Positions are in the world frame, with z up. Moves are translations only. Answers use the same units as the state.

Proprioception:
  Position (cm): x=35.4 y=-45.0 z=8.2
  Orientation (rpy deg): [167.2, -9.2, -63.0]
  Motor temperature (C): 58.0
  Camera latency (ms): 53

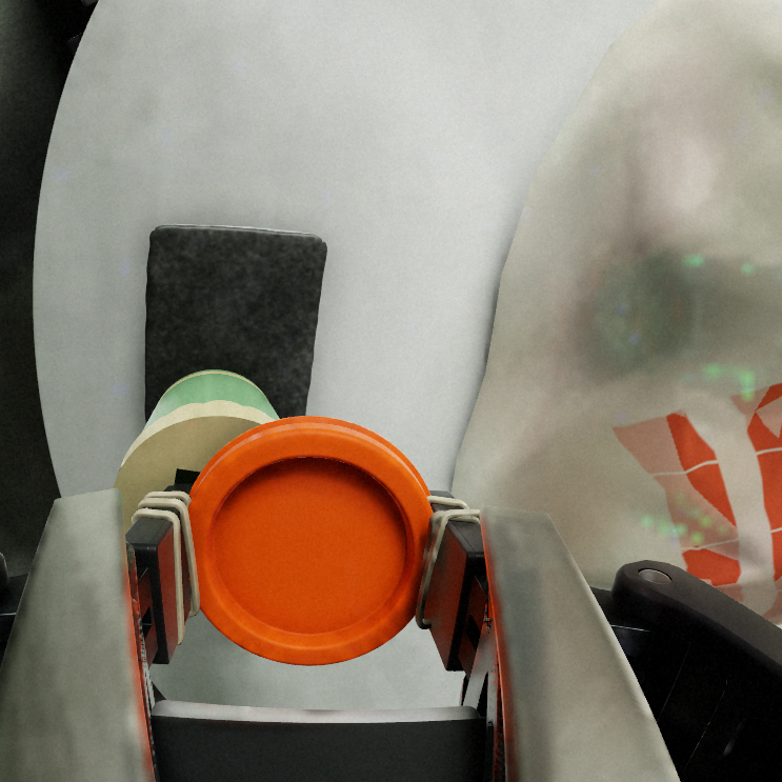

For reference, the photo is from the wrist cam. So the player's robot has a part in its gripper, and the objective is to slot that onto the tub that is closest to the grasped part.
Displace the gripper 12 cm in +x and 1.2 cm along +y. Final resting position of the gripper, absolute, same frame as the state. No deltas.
x=47.4 y=-43.8 z=8.2
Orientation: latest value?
[167.2, -9.2, -63.0]
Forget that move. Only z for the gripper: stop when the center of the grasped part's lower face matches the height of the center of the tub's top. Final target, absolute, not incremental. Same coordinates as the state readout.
x=35.4 y=-45.0 z=7.0
